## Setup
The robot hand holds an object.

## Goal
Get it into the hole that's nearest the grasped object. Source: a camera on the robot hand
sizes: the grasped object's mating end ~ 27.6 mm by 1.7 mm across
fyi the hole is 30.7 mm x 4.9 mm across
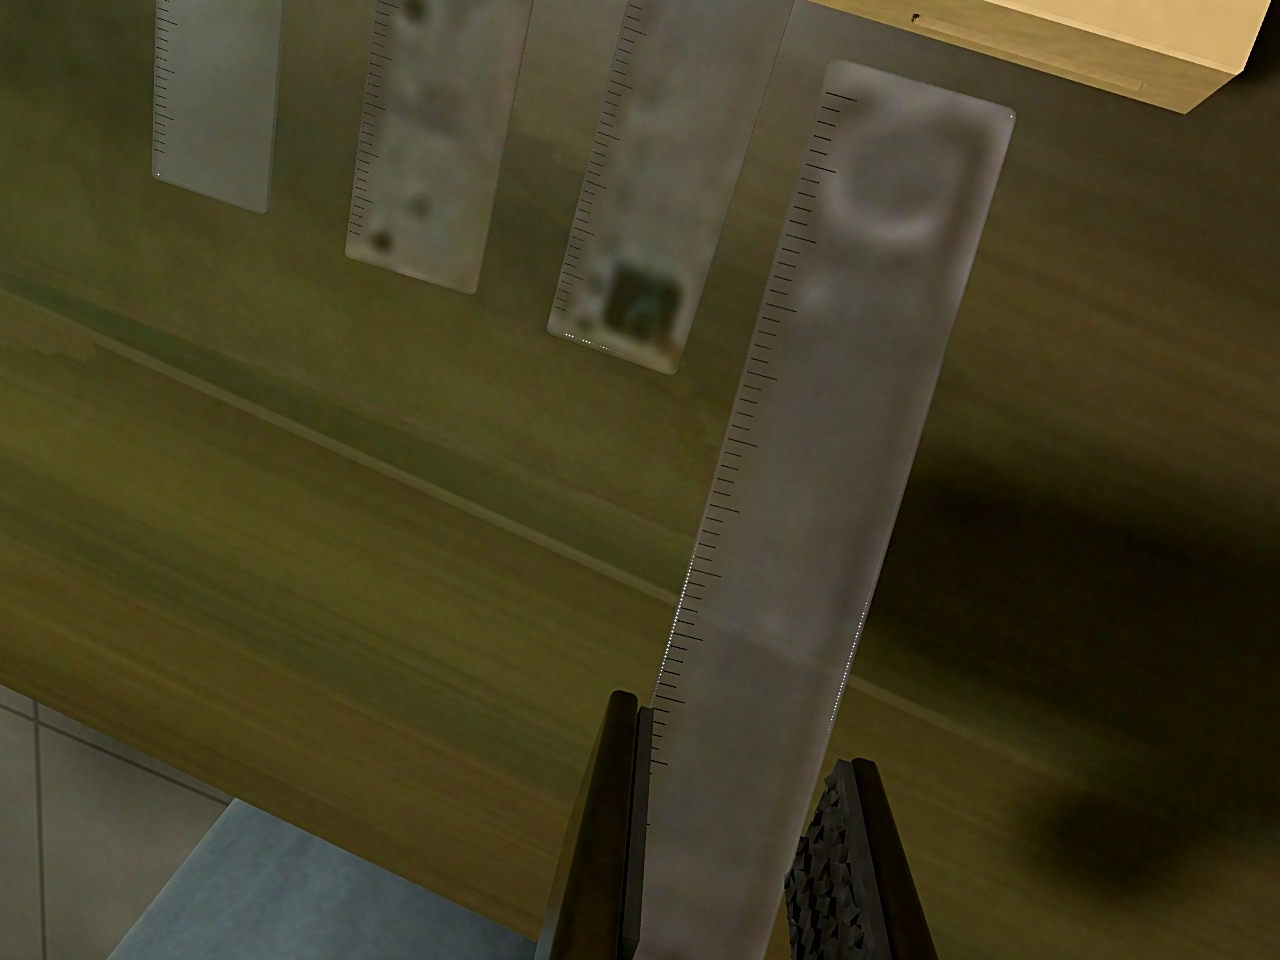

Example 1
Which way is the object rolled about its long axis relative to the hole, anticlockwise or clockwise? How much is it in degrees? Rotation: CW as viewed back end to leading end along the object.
11° clockwise

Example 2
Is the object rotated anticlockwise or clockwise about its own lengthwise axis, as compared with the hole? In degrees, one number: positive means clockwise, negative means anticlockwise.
+11

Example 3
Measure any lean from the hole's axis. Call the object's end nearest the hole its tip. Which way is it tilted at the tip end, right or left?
left

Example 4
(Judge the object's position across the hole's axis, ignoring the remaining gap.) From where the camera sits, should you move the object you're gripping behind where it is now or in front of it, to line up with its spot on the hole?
In front

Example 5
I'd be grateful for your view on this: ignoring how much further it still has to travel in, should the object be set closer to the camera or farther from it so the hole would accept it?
closer

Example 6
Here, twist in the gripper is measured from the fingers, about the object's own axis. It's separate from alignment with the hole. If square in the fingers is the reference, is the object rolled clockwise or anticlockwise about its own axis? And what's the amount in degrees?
0°

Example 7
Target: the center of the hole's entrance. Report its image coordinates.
(1026, 52)

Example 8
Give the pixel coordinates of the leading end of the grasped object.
(925, 82)

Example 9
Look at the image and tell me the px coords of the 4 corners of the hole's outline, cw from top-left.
(912, 12), (1148, 83), (1140, 91), (910, 22)

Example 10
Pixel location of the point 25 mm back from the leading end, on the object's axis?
(873, 259)

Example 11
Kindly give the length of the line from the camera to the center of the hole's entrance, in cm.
17.5 cm

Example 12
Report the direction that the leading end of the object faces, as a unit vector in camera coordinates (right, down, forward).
[0.26, -0.95, -0.15]

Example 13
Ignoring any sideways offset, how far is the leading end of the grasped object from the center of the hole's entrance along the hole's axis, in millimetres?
5 mm

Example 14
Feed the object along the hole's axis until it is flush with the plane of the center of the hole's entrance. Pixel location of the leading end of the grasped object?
(937, 48)
